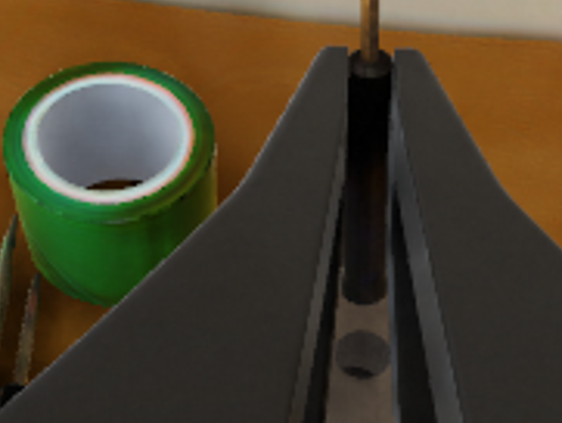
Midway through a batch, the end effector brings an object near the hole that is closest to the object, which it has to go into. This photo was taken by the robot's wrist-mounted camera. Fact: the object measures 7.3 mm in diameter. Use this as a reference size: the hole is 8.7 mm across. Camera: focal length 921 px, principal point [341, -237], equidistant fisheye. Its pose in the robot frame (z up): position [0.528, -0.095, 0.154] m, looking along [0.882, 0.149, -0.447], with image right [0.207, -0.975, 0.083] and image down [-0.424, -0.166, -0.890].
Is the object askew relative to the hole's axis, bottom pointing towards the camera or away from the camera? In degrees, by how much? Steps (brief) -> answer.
If it were straight, the object would be seen about 31° from end-on
It's seen about 35° from end-on
Its rear end leans 35 - 31 = 4° away from the camera, so its bottom points towards the camera
Answer: Towards, 4 degrees
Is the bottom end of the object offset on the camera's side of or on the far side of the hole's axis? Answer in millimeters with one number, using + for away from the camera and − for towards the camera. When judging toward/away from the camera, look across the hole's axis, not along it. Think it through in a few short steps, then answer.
Bottom at [364, 288], hole at [362, 354]
Gap along the axis ≈ 11.5 mm
Pushed straight in, it lands at [356, 324]
Its miss has a component of 28.7 px away from the camera
Scale that way ≈ 5.36 px/mm
Offset = 28.7 / 5.36 = 5.4 mm
Answer: +5.4
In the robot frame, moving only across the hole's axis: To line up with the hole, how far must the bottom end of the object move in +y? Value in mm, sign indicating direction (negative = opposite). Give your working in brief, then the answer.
Move right ≈ 1.9 mm, along [0.01, -1.00, 0.00]
Move away from the camera ≈ -5.4 mm, along [1.00, 0.01, 0.00]
y: 1.9 × -1.0 + -5.4 × 0.01 = -2.0 mm
Answer: -2.0
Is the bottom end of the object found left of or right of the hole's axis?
Left
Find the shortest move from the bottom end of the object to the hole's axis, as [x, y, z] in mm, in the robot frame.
[-5.3, -2.0, 0.0]
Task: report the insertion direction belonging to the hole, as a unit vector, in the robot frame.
[0.00, 0.00, -1.00]
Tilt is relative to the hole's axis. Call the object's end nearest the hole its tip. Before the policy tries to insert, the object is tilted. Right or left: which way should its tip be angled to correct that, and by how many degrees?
Left, 6 degrees
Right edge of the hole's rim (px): [391, 359]
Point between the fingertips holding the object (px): [369, 84]
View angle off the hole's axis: 27 degrees
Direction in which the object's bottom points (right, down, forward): [0.00, 0.93, 0.37]
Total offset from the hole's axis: 5.7 mm
